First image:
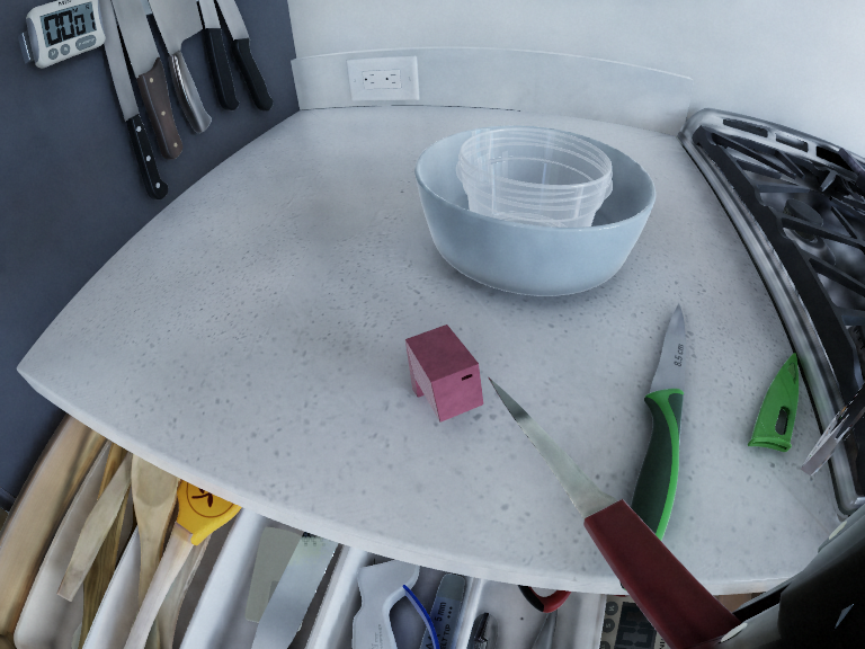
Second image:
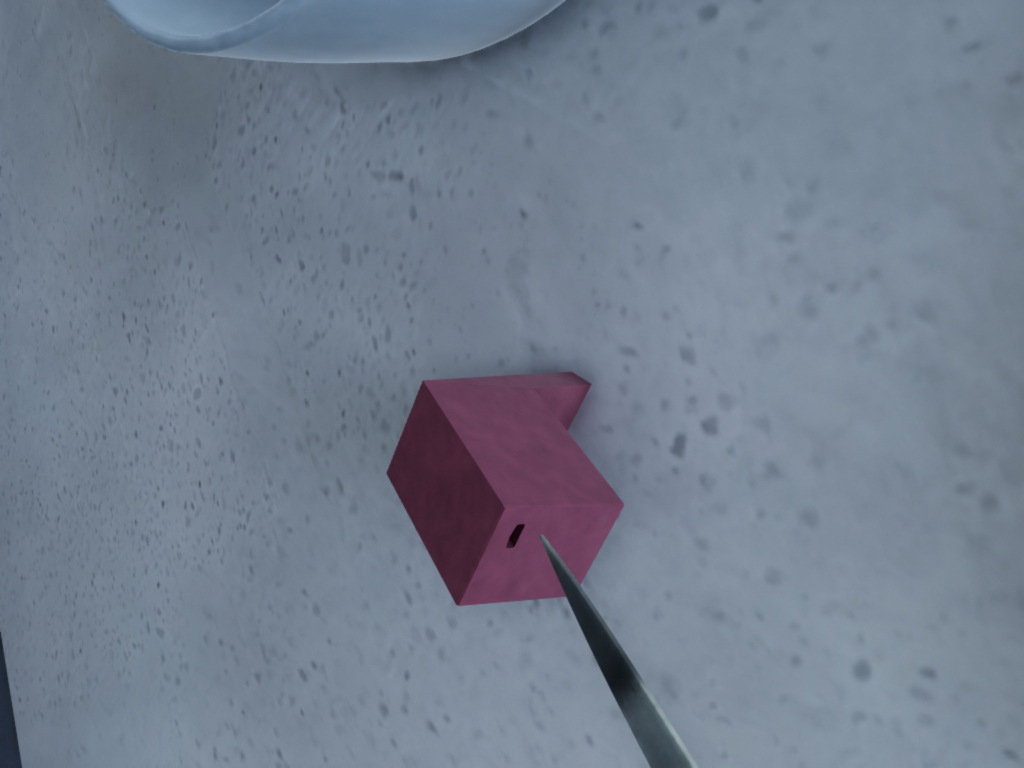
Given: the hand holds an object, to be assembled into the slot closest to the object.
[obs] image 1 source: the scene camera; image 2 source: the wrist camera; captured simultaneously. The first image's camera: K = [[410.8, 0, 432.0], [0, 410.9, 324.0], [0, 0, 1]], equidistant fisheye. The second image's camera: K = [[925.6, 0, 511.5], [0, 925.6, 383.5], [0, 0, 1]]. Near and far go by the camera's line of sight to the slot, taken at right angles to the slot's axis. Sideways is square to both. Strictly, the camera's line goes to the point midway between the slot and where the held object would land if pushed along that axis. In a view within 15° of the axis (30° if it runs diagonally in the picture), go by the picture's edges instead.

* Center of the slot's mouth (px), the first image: (466, 377)
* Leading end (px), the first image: (488, 377)
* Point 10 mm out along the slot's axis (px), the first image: (476, 390)
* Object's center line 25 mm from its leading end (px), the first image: (516, 411)
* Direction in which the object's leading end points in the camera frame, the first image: [-0.32, -0.41, 0.85]
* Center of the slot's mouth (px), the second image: (514, 536)
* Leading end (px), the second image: (541, 534)
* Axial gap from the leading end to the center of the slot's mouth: 7.1 mm
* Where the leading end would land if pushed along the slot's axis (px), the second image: (521, 504)
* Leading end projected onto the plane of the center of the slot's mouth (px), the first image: (480, 368)
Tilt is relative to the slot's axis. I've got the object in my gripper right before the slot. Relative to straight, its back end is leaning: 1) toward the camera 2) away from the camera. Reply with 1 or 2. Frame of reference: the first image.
1
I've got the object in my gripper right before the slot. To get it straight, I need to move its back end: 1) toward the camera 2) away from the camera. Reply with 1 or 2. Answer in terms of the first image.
2
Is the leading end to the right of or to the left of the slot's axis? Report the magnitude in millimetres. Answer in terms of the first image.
Right, 7.1 mm
